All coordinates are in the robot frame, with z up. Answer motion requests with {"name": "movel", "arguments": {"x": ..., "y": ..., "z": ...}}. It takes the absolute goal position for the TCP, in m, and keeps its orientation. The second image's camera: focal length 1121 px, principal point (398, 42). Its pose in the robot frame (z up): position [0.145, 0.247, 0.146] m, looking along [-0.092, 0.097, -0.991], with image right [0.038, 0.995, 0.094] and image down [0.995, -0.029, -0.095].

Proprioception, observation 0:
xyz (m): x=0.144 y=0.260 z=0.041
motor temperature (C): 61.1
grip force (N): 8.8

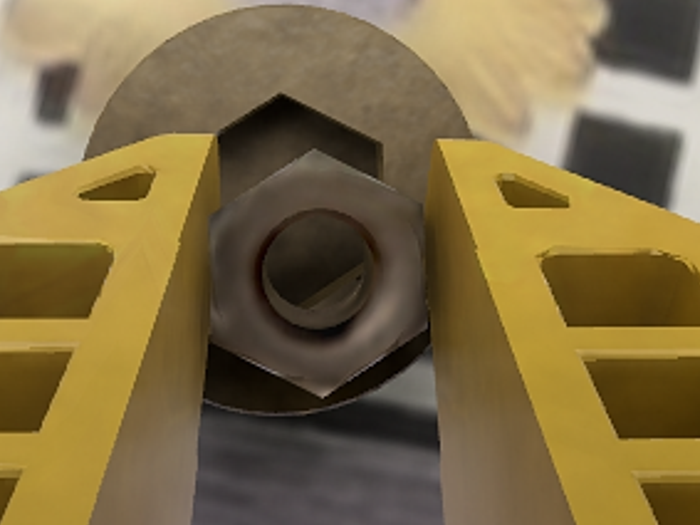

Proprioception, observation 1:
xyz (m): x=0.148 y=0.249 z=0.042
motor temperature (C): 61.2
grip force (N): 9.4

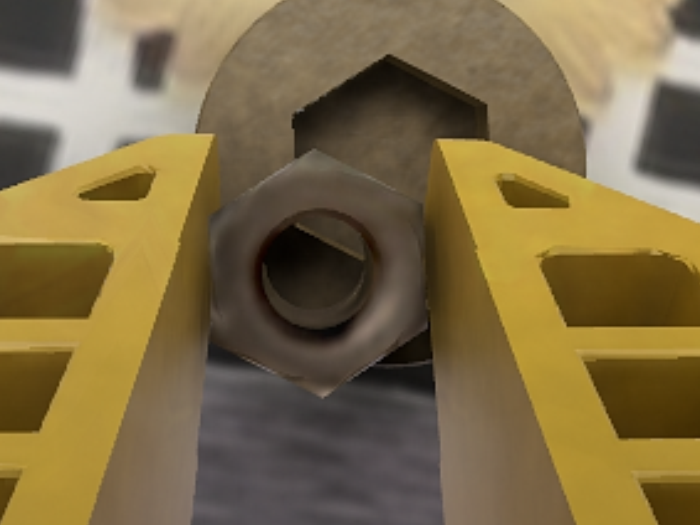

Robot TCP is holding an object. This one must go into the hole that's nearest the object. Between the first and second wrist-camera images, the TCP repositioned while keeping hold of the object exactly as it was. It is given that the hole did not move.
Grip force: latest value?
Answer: 9.4 N

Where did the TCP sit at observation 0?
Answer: x=0.144 y=0.260 z=0.041

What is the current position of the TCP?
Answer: x=0.148 y=0.249 z=0.042

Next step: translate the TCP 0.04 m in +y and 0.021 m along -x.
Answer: {"name": "movel", "arguments": {"x": 0.127, "y": 0.289, "z": 0.042}}
